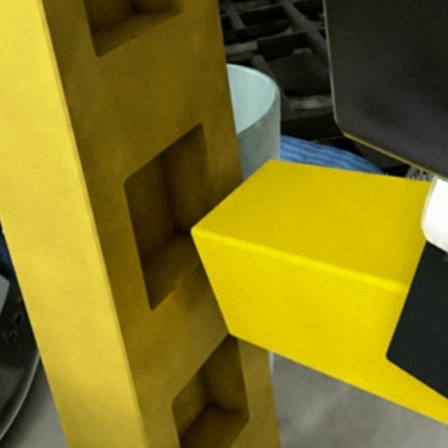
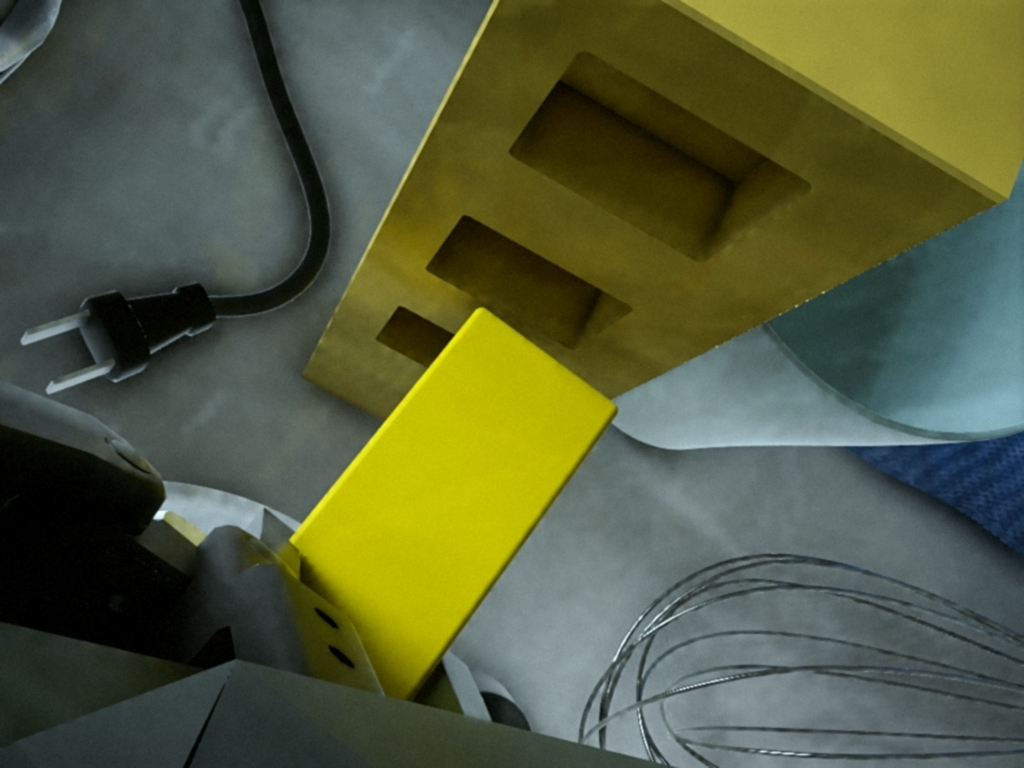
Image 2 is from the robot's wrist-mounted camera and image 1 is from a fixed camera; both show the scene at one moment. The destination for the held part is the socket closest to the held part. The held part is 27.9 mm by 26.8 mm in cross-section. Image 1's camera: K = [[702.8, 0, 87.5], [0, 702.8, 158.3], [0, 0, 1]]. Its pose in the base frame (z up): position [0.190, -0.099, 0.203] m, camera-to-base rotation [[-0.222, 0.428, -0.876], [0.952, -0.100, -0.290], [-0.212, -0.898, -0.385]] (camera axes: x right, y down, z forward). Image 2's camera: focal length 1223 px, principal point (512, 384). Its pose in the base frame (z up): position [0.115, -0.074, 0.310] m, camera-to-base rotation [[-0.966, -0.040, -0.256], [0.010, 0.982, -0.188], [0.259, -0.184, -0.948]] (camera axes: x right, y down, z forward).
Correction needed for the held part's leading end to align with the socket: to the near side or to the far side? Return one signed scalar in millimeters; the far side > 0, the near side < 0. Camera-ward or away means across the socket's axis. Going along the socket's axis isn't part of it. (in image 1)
-14.7
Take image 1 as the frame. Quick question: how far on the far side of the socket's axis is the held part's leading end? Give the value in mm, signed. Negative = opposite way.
+14.7
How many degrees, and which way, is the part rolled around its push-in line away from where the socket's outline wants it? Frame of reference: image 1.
8° counterclockwise.
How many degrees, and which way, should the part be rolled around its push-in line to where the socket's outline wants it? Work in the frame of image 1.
8° clockwise.
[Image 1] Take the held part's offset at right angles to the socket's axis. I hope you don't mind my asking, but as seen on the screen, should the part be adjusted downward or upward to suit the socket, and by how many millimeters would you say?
Upward, 3.6 mm
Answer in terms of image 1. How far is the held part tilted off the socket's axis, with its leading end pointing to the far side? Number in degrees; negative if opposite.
+12
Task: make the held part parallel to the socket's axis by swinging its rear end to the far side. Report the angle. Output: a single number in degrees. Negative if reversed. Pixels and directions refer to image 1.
+12
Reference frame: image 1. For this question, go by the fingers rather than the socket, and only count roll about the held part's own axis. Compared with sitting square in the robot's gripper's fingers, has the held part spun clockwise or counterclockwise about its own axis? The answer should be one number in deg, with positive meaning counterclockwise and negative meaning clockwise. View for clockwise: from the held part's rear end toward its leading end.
+14
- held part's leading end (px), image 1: (249, 245)
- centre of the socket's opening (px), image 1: (177, 214)
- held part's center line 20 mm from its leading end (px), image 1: (332, 268)
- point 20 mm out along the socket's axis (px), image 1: (267, 230)
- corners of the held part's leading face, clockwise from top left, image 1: (186, 229), (269, 156), (302, 259), (228, 336)
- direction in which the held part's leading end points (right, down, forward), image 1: [-0.59, -0.11, 0.80]
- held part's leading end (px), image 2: (533, 384)
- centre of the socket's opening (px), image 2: (523, 288)
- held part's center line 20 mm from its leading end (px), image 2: (461, 478)
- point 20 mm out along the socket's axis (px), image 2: (467, 400)
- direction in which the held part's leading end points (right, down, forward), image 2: [0.57, -0.73, 0.38]
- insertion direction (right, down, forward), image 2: [0.42, -0.86, 0.28]
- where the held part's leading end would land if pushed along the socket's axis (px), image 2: (556, 335)
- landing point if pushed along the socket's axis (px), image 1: (210, 238)
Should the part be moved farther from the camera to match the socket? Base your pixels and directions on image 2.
No
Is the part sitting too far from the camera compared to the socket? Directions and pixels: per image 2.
Yes
